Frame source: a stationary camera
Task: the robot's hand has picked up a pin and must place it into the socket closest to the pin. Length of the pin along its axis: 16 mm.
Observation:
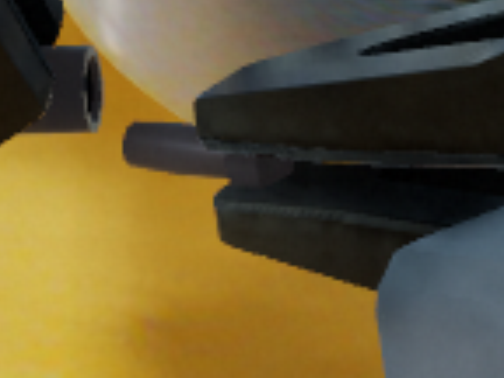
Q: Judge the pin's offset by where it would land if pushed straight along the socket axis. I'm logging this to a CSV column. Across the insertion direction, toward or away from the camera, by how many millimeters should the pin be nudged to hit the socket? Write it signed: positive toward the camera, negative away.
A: 2.4

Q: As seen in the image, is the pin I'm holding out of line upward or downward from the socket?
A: downward

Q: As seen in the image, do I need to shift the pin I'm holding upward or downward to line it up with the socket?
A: upward

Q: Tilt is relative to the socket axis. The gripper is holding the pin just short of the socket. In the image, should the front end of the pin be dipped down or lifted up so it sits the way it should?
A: down

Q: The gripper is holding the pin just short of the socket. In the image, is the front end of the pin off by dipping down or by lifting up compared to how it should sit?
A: up

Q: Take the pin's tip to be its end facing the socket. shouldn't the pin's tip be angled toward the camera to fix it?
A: yes
